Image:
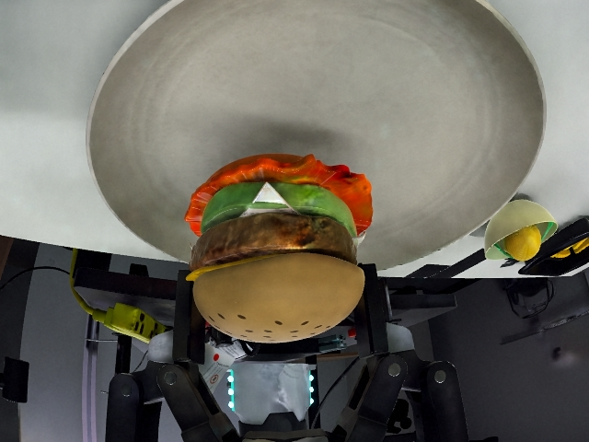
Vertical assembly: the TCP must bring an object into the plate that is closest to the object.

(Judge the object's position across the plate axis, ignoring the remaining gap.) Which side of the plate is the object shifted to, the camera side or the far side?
The camera side, 21.5 mm.
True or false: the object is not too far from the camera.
True
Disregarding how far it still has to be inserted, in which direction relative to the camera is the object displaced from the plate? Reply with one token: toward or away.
toward
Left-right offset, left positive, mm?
24.8 mm
